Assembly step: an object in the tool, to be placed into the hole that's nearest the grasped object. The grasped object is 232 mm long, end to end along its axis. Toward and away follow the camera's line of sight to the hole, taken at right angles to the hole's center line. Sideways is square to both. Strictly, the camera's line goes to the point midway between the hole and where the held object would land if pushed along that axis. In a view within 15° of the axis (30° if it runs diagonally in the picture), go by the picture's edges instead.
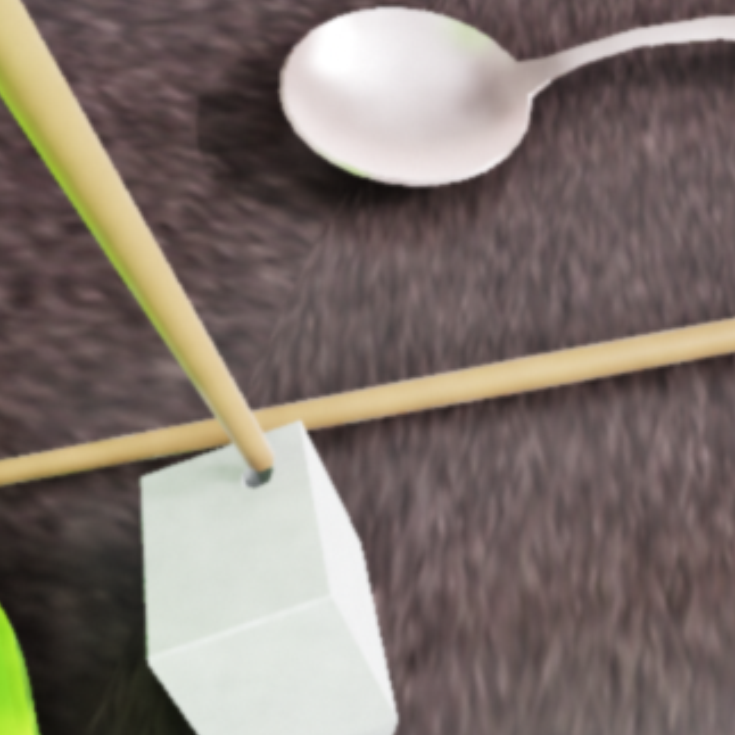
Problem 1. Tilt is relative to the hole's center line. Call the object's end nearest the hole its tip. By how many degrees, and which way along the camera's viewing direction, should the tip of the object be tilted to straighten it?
19° toward the camera

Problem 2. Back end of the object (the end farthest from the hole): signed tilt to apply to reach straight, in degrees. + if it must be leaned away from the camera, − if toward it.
19°

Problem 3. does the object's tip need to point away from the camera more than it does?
no

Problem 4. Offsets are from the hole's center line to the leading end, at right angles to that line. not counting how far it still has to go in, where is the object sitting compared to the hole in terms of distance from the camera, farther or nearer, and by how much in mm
farther, 0.9 mm

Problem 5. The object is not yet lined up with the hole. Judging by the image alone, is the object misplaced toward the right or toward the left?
Toward the right

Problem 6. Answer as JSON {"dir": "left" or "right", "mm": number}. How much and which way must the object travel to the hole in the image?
{"dir": "left", "mm": 1.7}

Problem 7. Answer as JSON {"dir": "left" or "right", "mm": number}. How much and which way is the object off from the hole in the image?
{"dir": "right", "mm": 1.7}
